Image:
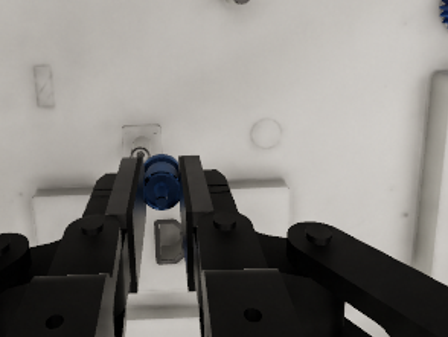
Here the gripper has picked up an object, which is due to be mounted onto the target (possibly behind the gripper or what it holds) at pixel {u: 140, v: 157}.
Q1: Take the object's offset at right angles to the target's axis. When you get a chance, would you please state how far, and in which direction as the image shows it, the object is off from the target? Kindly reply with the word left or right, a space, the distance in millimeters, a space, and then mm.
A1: right 9 mm
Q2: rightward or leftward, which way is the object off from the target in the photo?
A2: rightward
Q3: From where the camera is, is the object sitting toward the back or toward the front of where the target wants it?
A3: front
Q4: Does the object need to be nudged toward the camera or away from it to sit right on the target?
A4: Away from it
